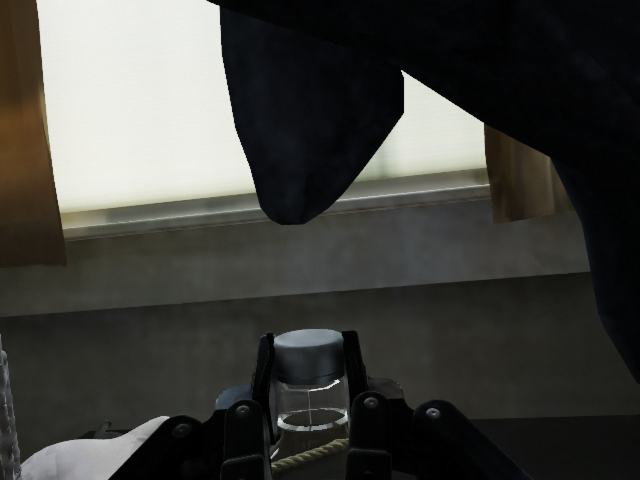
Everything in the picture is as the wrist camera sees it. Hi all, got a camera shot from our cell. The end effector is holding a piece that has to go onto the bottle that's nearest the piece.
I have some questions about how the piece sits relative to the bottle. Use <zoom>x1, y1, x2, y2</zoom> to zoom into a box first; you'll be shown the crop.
<zoom>280, 310, 380, 410</zoom>
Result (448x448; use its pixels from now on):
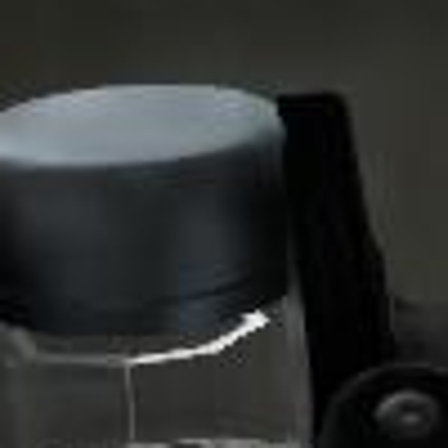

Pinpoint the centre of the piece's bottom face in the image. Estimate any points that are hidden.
(137, 280)

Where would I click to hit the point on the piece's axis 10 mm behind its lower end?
(130, 167)

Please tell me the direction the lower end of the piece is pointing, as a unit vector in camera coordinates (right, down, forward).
[0.06, 1.00, 0.07]

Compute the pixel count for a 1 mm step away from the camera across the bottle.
3.1

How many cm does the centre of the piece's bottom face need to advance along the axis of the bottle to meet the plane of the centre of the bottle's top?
0.5 cm

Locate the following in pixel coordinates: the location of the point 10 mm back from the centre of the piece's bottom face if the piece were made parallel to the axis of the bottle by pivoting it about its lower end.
(127, 165)

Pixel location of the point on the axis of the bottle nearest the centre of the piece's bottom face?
(132, 270)

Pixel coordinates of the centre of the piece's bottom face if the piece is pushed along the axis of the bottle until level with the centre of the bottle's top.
(141, 337)

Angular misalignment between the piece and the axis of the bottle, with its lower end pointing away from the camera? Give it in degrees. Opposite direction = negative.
4

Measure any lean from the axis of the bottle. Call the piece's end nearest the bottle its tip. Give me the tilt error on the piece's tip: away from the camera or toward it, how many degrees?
Away from the camera, 4°

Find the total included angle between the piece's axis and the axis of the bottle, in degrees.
5°
